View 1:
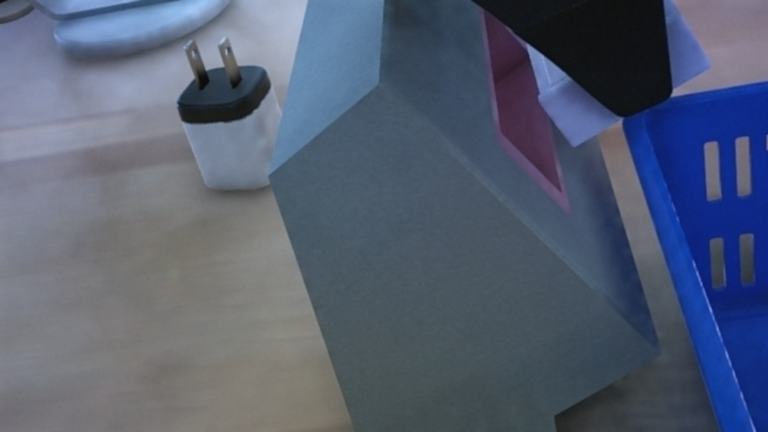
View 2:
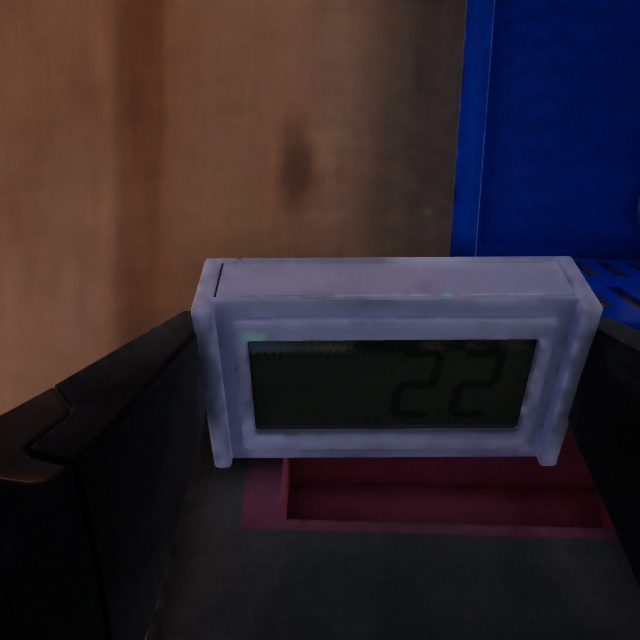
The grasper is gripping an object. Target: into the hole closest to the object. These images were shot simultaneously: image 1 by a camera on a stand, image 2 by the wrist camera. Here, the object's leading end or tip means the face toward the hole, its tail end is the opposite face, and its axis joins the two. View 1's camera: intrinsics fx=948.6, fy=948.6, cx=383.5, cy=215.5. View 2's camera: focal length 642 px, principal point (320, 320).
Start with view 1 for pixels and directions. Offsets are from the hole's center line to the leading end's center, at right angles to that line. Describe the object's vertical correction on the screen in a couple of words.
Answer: Move it down
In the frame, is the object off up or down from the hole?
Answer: up
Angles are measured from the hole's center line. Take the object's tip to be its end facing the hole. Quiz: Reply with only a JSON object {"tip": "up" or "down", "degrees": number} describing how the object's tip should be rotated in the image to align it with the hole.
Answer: {"tip": "down", "degrees": 6}
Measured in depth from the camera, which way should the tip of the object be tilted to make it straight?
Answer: Away from the camera
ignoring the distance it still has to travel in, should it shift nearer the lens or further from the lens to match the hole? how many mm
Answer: nearer the lens, 14.6 mm
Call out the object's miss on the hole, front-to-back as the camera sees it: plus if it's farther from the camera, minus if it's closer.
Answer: +14.6 mm
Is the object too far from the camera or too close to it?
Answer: Too far from the camera, by 14.6 mm.
